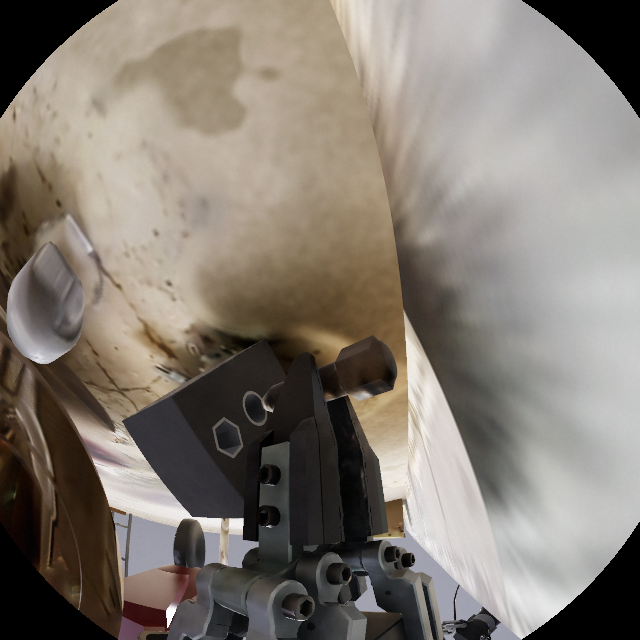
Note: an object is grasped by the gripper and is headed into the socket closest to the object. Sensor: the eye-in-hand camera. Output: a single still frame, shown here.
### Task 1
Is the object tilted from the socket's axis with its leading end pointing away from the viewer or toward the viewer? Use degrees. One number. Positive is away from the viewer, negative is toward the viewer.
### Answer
10
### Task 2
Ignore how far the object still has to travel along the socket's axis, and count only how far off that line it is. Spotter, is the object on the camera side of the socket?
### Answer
Yes
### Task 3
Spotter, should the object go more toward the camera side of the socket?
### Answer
No
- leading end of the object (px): (265, 403)
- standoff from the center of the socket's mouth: 0.0105 m
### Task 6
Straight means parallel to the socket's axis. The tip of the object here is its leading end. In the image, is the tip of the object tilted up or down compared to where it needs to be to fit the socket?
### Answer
up
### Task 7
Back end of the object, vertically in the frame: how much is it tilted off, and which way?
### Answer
2°, down
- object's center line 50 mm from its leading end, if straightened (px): (381, 355)
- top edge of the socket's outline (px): (249, 393)
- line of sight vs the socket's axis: 53°
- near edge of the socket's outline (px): (246, 411)
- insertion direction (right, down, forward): [-0.86, 0.44, 0.28]
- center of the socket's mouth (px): (255, 408)
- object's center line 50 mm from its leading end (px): (377, 364)
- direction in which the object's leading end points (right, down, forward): [-0.80, 0.41, 0.45]
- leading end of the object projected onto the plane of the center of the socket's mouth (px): (247, 410)
